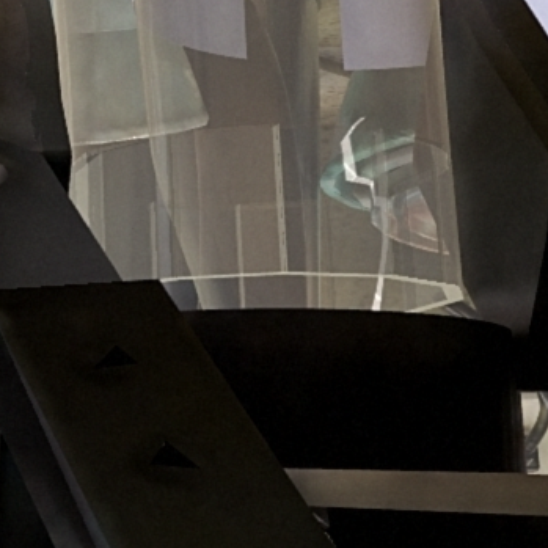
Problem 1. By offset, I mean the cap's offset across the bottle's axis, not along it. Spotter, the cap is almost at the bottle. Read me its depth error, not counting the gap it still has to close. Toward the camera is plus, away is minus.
+5 mm
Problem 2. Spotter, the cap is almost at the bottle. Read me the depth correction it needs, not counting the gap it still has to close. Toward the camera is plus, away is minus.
-5 mm
